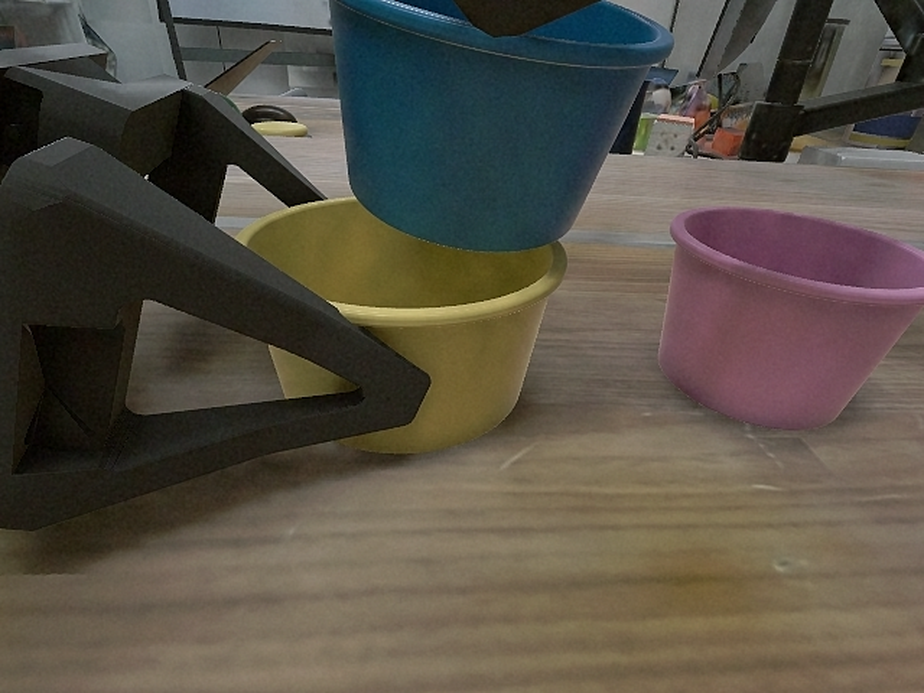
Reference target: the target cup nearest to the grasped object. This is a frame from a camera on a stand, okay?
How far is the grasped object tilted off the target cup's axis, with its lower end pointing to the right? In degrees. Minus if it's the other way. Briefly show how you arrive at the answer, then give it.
Lower end at [464, 190]
30 mm back along its center line: [484, 80]
If it were straight, that would be at [471, 74]
The difference has a component of 11.7 px to the right
At about 3.87 px/mm, that's 11.7 / 3.87 = 3.0 mm
Its tail end leans asin(3.0 / 30) = 6° that way, so its lower end points to the left
Final answer: -6
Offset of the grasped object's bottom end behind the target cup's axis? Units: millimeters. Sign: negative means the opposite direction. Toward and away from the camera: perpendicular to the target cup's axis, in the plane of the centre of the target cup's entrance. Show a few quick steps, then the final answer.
Lower end at [464, 190], target cup at [404, 239]
Gap along the axis ≈ 10.7 mm
Pushed straight in, it lands at [462, 225]
Its miss has a component of 15.9 px away from the viewer
Scale that way ≈ 1.14 px/mm
Offset = 15.9 / 1.14 = 13.9 mm
Final answer: 13.9
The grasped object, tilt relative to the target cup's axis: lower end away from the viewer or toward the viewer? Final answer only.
Away
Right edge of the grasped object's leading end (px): [573, 206]
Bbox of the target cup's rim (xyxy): [245, 197, 553, 307]
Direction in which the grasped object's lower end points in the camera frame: [-0.16, 0.72, 0.67]
